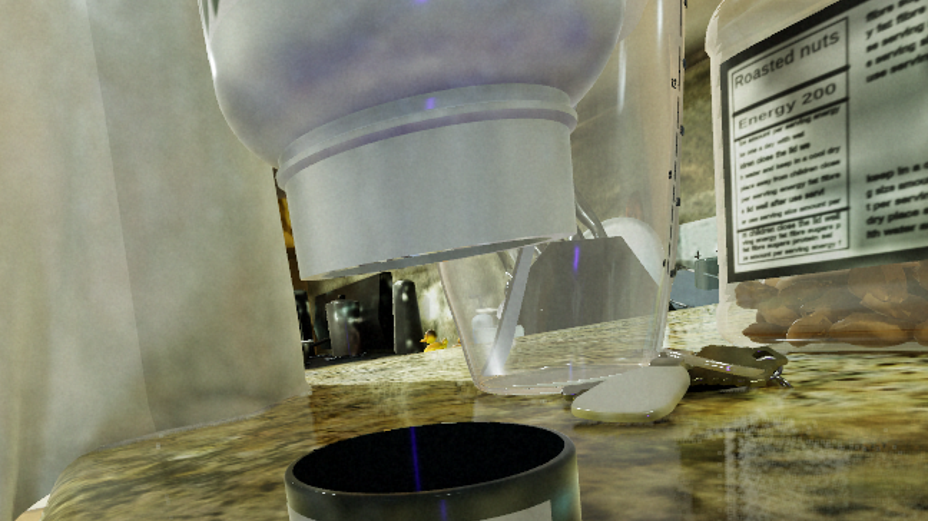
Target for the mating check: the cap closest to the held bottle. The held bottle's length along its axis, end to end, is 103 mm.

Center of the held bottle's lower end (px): (432, 259)
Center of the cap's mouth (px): (423, 450)
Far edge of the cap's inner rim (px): (423, 425)
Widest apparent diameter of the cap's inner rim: 272 px
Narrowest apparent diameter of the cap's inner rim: 66 px
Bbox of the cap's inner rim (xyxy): [292, 422, 563, 493]
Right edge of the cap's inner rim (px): (561, 437)
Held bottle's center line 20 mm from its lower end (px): (413, 103)
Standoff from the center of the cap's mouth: 26.2 mm
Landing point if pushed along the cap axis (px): (452, 443)
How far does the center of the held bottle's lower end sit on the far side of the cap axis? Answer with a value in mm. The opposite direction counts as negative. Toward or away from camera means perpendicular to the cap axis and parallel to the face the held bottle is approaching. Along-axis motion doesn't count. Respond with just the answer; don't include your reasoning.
2.6
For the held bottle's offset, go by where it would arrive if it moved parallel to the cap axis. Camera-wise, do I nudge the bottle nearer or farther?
nearer
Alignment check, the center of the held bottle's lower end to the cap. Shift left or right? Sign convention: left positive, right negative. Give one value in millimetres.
4.3
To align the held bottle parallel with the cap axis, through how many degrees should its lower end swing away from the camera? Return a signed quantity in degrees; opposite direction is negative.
-3
